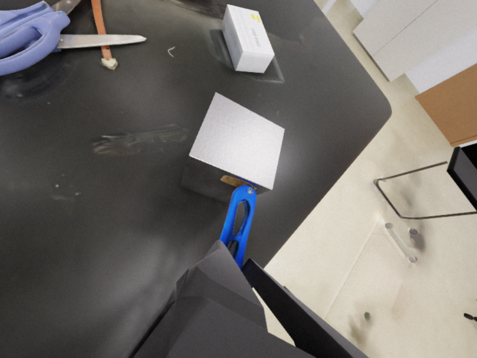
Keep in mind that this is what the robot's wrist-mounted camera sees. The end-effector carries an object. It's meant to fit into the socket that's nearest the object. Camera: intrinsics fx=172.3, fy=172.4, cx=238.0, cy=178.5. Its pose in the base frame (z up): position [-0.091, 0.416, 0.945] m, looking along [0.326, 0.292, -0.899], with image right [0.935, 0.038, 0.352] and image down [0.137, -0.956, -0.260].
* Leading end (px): x=247, y=186
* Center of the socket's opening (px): x=238, y=183
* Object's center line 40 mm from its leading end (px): x=232, y=241
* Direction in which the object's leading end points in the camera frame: [0.26, -0.91, 0.34]
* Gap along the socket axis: 1.3 mm
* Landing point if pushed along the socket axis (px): x=247, y=184
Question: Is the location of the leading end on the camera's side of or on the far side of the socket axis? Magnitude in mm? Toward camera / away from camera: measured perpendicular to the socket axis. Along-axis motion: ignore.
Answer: Hard to tell from this view: probably between 6.0 mm to the camera's side and 4.0 mm to the far side. I'd look again from closer, or from another side.
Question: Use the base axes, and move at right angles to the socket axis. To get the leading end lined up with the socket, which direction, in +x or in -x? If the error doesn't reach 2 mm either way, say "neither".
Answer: -x
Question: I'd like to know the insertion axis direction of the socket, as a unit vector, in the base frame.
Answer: [0.24, 0.97, 0.00]
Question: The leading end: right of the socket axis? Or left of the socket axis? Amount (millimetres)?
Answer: Right, 6.7 mm
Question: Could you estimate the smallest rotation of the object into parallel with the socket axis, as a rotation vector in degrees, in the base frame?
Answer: [-1, 0, -1]
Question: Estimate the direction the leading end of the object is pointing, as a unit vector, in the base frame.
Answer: [0.23, 0.97, 0.02]
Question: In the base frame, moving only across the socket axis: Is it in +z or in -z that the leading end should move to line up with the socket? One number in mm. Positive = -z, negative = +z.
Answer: +4.7
